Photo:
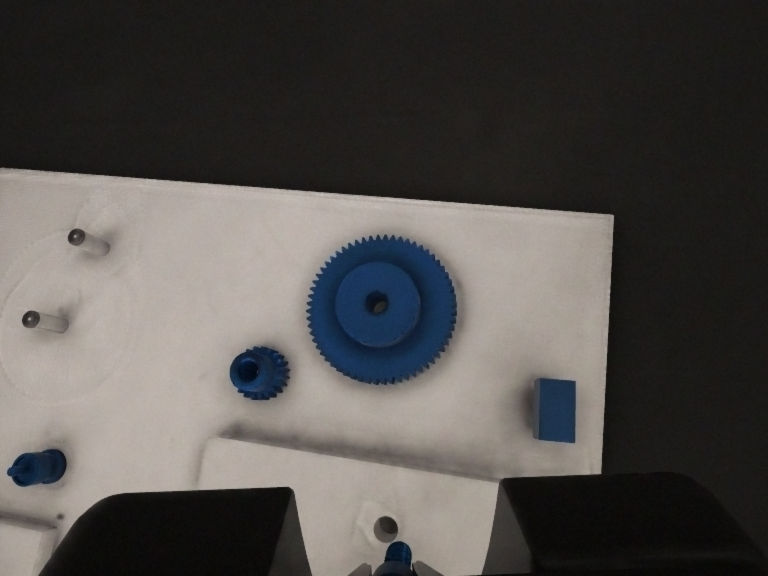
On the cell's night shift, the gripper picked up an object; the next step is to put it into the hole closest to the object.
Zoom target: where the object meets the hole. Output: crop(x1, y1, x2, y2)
crop(340, 466, 450, 576)
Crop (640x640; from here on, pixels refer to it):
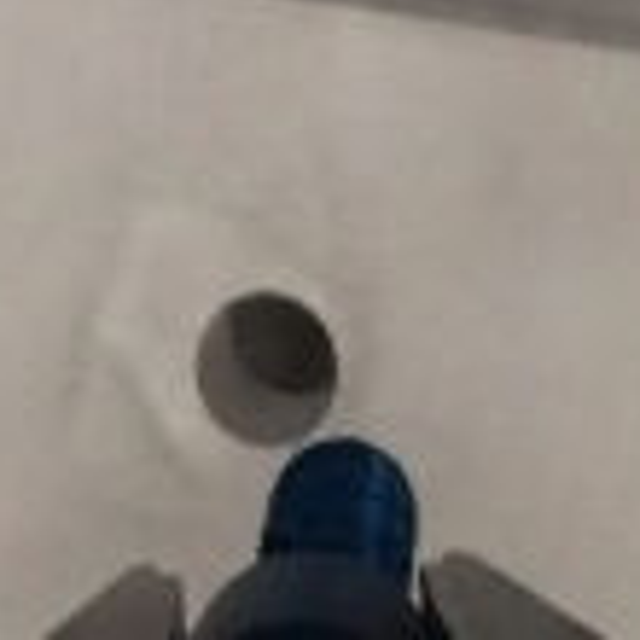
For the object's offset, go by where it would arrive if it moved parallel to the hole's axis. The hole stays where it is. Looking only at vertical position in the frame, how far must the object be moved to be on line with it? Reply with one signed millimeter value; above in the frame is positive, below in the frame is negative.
+2 mm
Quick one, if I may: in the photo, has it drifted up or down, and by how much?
Down, 2 mm
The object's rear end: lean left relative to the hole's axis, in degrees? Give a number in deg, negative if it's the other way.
-2
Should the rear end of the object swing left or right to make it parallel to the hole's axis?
Left
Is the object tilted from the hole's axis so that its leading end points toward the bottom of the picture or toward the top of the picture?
Up
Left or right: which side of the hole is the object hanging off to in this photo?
right
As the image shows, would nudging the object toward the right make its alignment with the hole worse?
Yes
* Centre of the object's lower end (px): [343, 509]
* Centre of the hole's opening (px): [266, 369]
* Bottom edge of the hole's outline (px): [266, 446]
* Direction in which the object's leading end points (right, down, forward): [0.10, 0.09, 0.99]
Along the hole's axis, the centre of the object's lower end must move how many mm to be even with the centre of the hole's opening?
Hard to tell when looking along the axis: about 8 to 30 mm. A side view would help.
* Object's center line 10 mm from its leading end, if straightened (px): [322, 561]
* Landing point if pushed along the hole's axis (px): [385, 408]
